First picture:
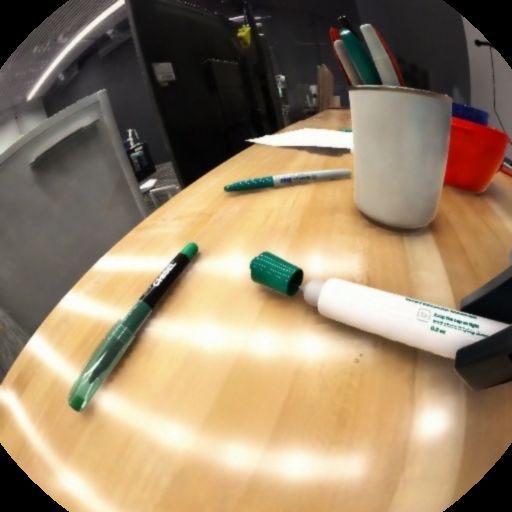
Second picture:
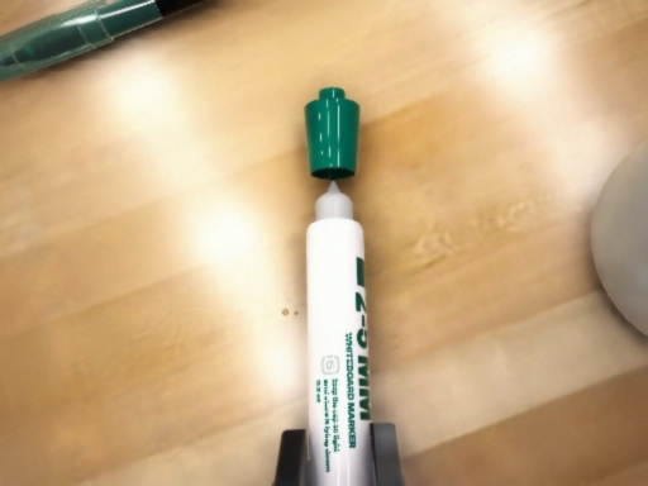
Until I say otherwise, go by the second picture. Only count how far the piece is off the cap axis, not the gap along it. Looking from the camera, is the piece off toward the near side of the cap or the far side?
Far side
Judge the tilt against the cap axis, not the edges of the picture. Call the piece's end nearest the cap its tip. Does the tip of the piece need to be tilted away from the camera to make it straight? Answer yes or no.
no
